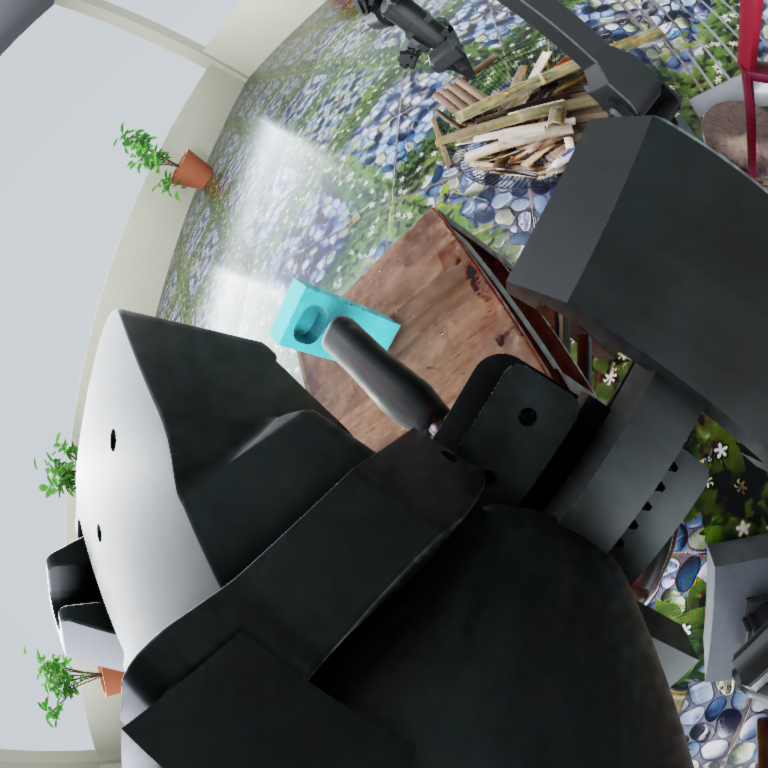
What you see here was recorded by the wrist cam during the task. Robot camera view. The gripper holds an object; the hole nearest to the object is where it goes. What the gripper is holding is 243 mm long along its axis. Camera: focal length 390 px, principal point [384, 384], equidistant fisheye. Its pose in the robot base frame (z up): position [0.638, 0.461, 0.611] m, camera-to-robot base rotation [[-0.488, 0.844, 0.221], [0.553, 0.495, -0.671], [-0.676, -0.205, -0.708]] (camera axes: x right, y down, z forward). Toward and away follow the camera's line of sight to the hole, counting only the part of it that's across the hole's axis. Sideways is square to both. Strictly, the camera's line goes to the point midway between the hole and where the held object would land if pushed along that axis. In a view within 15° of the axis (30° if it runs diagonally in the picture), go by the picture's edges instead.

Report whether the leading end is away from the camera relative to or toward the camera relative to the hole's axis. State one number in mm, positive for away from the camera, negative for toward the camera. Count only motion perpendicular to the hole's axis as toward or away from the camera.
8.8

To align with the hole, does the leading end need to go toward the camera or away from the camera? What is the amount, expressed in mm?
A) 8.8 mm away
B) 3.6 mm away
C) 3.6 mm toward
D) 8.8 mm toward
D

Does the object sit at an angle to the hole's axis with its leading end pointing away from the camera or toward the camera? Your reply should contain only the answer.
Away

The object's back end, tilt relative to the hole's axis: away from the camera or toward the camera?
Toward

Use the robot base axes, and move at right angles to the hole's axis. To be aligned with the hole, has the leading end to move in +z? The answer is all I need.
Yes

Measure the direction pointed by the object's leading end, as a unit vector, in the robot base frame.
[0.01, -0.99, -0.14]

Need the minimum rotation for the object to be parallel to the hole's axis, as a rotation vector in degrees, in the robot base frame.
[-8, 0, -1]
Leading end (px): [337, 333]
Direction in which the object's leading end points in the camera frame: [-0.46, -0.45, 0.77]
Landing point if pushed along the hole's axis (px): [325, 323]
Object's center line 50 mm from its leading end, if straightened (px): [375, 365]
